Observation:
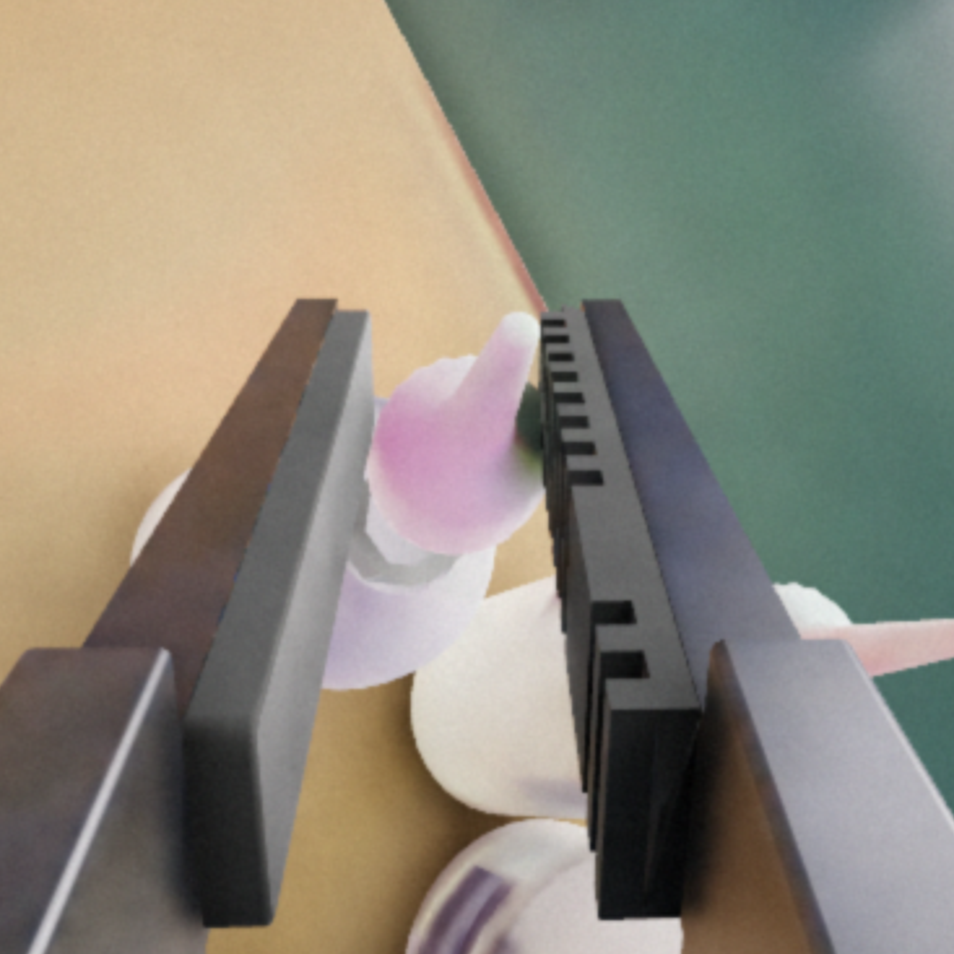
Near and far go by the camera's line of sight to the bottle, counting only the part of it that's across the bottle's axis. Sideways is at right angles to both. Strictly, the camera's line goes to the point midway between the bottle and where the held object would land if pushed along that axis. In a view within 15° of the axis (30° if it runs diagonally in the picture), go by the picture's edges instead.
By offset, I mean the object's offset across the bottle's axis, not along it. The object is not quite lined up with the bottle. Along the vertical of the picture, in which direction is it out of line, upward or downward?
Upward
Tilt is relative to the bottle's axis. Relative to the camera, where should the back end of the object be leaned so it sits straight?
Away from the camera
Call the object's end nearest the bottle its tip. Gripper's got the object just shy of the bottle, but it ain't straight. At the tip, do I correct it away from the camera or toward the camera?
Toward
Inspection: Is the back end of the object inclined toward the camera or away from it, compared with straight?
The back end is inclined 8° toward the camera.
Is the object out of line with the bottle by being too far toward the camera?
No
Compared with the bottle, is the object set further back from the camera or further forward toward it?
Further back
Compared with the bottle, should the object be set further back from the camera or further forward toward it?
Further forward
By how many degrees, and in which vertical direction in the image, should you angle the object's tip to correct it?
11° up
